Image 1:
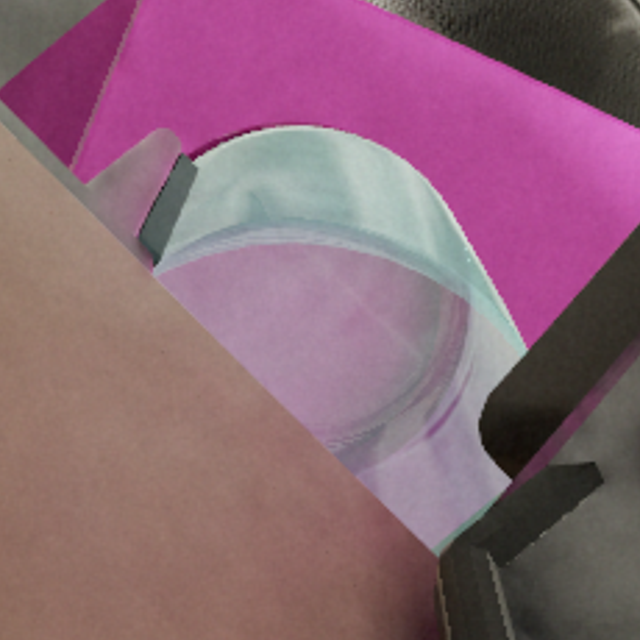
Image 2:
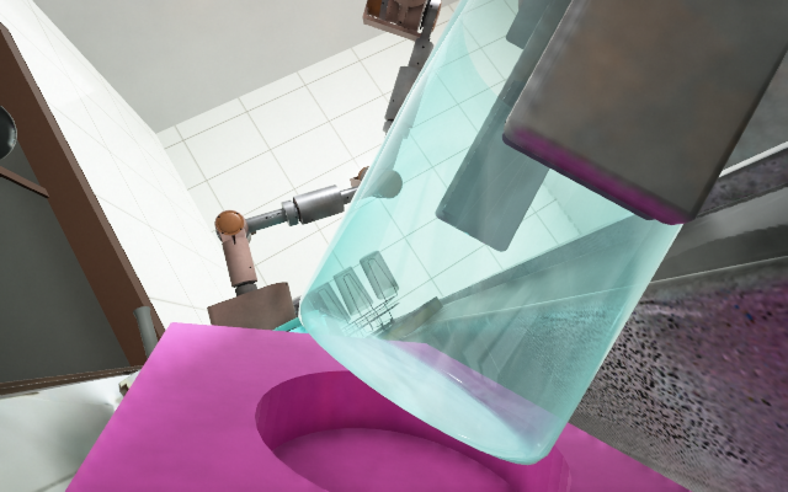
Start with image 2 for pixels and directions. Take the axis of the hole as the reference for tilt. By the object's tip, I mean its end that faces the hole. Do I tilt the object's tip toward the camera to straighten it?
No.

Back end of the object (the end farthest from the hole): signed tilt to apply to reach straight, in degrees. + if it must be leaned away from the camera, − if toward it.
-5°

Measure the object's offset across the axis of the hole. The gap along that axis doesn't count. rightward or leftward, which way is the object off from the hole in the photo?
leftward

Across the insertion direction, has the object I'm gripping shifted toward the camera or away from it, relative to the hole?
It has shifted toward the camera.

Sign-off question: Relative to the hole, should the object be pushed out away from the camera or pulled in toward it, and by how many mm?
Out away from the camera, 3.1 mm

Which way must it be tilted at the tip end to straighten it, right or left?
right

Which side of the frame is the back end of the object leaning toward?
Right

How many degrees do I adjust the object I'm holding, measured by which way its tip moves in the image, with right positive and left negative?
19°
